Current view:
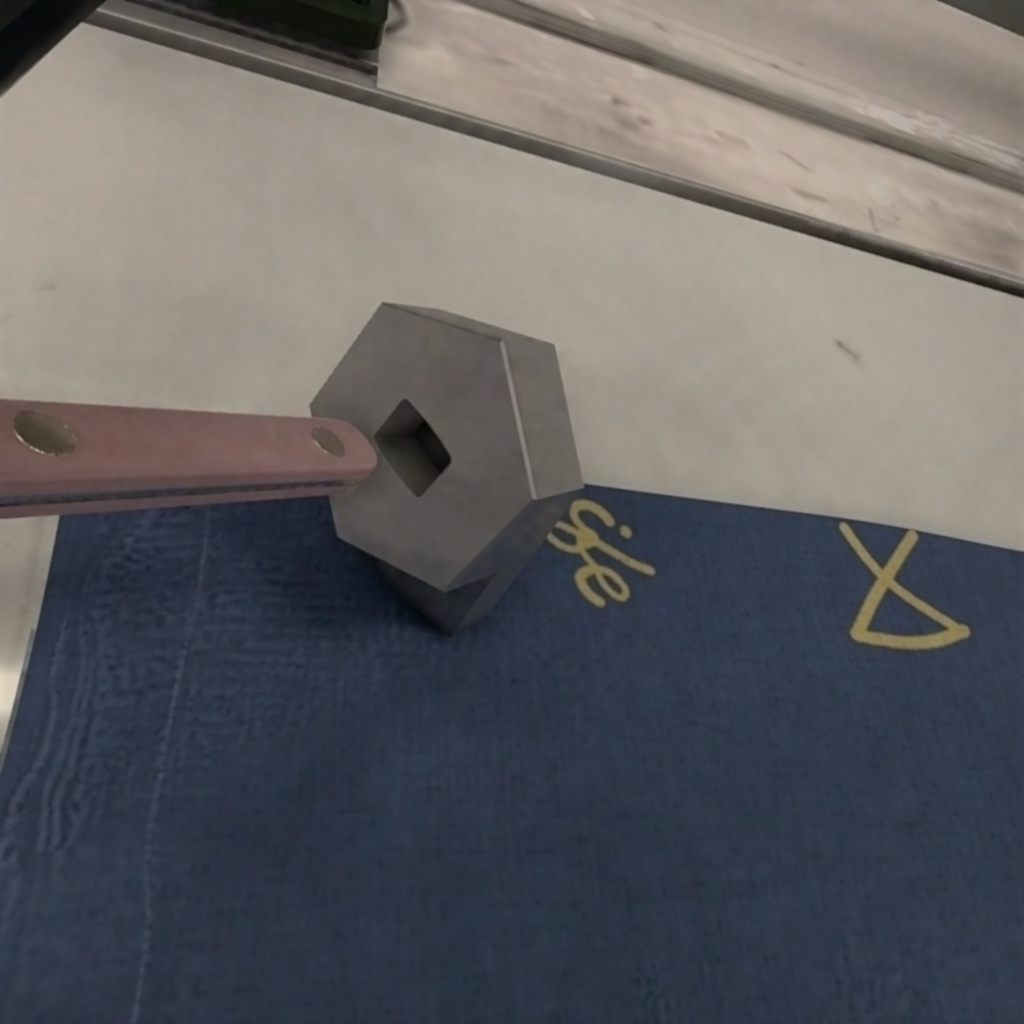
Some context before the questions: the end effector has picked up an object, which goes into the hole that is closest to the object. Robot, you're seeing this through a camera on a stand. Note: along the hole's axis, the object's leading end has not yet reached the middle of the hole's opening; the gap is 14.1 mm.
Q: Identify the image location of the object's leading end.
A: (358, 456)
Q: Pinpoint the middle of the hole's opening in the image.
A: (411, 448)
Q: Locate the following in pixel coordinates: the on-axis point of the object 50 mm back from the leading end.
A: (100, 458)
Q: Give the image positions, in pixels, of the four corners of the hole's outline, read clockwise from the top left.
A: (406, 394), (454, 458), (416, 501), (370, 439)
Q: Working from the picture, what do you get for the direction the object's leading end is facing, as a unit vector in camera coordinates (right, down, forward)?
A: [0.45, -0.07, 0.89]
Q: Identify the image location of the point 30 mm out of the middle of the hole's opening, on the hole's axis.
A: (292, 461)
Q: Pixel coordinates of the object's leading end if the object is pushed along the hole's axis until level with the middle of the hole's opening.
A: (409, 450)
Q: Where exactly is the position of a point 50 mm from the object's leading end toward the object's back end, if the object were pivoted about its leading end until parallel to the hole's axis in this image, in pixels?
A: (80, 488)
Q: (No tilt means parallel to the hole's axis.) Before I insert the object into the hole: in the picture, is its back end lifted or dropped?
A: Lifted
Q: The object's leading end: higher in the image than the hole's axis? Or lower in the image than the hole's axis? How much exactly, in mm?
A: 0 mm
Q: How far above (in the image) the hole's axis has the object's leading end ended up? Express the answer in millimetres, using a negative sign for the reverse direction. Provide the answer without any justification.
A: 0
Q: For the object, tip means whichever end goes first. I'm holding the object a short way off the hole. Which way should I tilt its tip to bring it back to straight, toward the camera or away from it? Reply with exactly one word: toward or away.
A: toward
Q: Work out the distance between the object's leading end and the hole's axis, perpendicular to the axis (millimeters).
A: 1 mm
